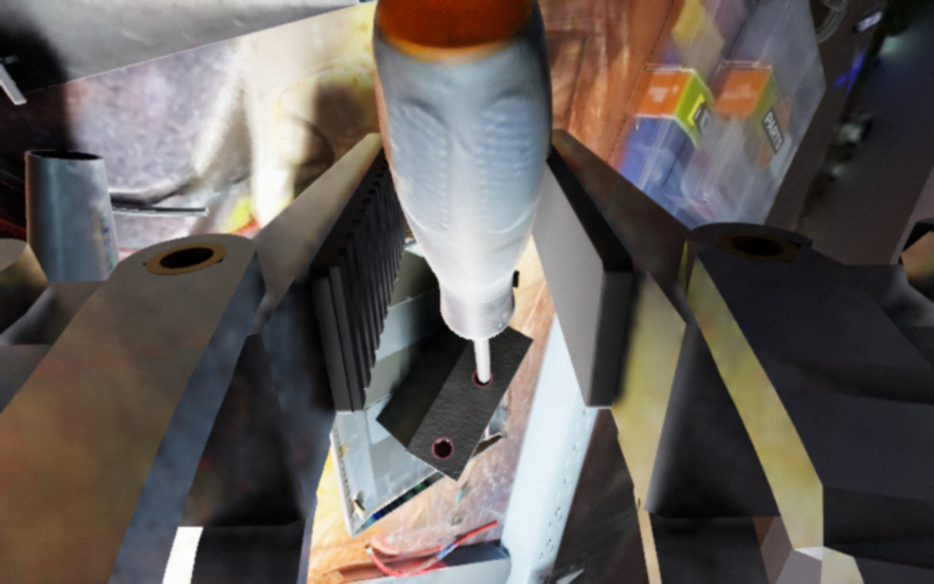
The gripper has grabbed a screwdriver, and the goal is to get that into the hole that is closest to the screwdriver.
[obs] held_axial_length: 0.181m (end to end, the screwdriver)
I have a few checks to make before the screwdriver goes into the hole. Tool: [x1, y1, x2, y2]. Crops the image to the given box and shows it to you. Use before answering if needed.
[420, 320, 550, 450]
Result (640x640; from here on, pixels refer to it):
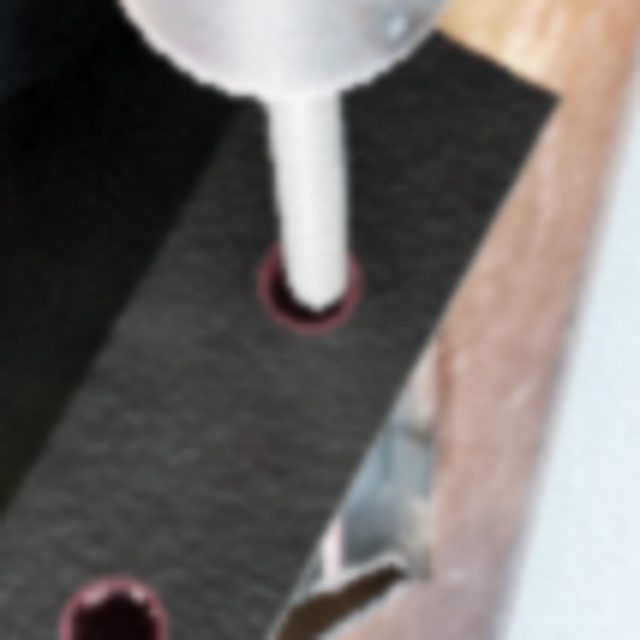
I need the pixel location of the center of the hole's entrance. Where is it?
(309, 281)
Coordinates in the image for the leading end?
(319, 300)
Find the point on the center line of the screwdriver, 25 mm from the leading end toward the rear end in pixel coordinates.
(315, 214)
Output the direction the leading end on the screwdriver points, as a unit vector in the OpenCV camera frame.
[0.04, 0.45, 0.89]
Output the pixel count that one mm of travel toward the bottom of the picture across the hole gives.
10.6
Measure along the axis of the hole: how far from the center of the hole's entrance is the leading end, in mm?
Unclear when looking along the axis: about 0 to 24 mm. A side view would help.
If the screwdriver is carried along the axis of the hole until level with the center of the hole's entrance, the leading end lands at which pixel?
(318, 304)
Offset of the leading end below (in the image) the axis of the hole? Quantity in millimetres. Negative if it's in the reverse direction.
2.1
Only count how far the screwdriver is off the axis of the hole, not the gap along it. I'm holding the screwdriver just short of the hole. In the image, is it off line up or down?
down
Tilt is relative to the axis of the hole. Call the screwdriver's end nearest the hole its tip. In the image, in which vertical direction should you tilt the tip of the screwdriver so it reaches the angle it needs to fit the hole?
Up
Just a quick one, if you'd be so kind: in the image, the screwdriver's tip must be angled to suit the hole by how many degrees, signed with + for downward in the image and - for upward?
-8°
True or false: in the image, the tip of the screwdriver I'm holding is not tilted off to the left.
True
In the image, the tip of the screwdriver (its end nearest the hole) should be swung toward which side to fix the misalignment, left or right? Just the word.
left
